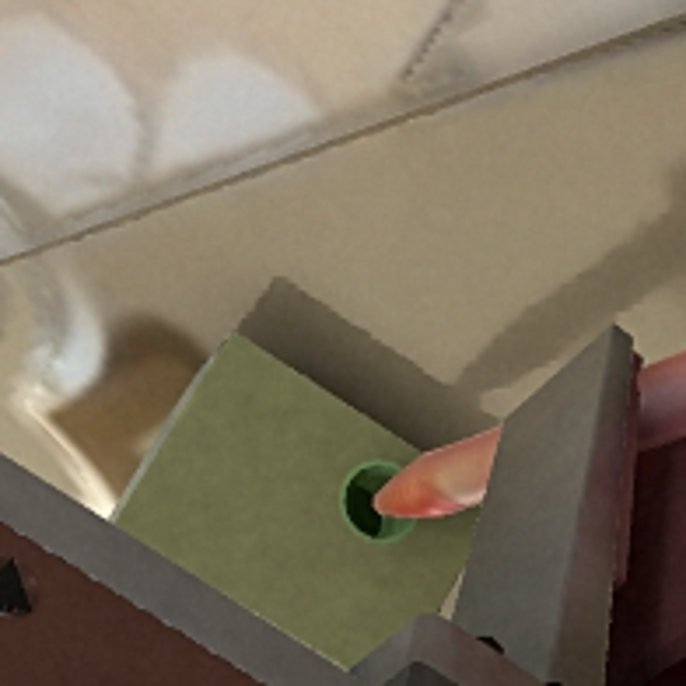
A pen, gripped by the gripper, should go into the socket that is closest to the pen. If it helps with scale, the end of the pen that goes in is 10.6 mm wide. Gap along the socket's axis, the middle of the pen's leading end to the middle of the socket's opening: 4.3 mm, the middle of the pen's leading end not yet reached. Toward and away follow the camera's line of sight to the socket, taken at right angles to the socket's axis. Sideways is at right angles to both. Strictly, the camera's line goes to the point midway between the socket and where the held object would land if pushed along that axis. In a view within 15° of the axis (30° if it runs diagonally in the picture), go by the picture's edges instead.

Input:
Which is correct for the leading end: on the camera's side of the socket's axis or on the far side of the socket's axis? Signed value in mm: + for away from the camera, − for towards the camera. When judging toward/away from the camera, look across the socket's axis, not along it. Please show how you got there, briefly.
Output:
Leading end at [384, 503], socket at [380, 501]
Gap along the axis ≈ 4.3 mm
Pushed straight in, it lands at [377, 506]
Its miss has a component of 5.0 px towards the camera
Scale that way ≈ 5.32 px/mm
Offset = 5.0 / 5.32 = 0.9 mm
Answer: -0.9
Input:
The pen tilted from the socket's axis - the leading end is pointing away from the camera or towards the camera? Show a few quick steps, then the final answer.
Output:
Leading end at [384, 503]
50 mm back along its center line: [537, 447]
If it were straight, that would be at [490, 451]
The difference has a component of 45.9 px away from the camera
At about 6.34 px/mm, that's 45.9 / 6.34 = 7.2 mm
Its tail end leans asin(7.2 / 50) = 8° that way, so its leading end points towards the camera
Answer: Towards
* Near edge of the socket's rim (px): [348, 517]
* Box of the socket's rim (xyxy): [344, 465, 415, 538]
